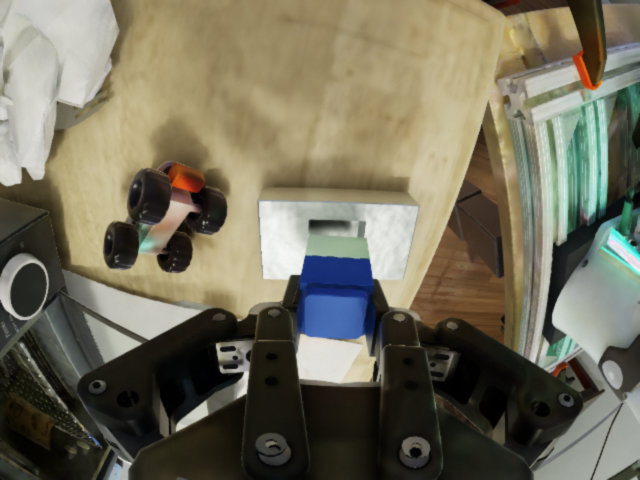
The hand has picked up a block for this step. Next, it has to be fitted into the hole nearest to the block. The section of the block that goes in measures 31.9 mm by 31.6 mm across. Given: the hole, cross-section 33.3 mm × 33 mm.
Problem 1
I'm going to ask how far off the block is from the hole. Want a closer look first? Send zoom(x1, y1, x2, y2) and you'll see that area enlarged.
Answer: zoom(250, 190, 430, 370)
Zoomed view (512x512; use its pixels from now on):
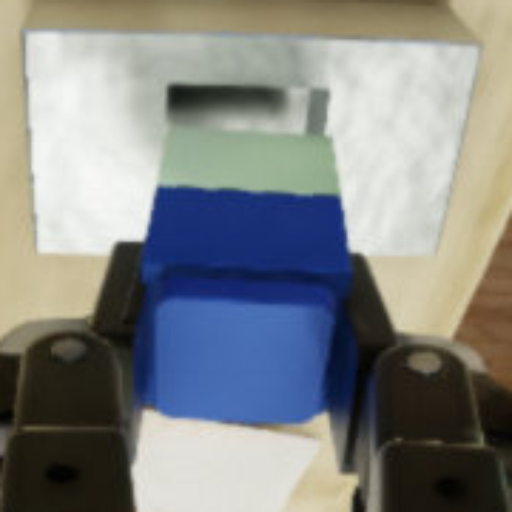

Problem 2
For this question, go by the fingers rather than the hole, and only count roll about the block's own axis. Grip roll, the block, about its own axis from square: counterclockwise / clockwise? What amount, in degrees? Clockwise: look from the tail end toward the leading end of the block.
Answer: Clockwise, 0.4°

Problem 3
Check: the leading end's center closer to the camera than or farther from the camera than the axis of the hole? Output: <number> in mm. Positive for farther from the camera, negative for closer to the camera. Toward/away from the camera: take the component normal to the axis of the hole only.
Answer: 2.9

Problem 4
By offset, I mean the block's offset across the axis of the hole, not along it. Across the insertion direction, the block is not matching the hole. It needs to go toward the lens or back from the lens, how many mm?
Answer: Toward the lens, 2.9 mm.

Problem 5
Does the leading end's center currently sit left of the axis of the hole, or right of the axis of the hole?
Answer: Left

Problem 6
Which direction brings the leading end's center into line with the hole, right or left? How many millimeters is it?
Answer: Right, 1.3 mm

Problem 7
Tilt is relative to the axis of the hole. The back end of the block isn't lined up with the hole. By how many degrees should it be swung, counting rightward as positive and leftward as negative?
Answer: +5.7°

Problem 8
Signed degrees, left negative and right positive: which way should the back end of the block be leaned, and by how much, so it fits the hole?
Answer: +5.7°
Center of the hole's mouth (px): (244, 157)
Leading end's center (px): (245, 200)
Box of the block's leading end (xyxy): [165, 125, 333, 266]
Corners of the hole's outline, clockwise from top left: (166, 83), (331, 87), (312, 223), (162, 222)
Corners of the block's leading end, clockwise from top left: (167, 125), (333, 134), (315, 266), (165, 258)
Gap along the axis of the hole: 11.3 mm
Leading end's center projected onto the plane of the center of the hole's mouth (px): (240, 170)
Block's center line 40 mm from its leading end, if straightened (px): (269, 337)
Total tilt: 5.7°
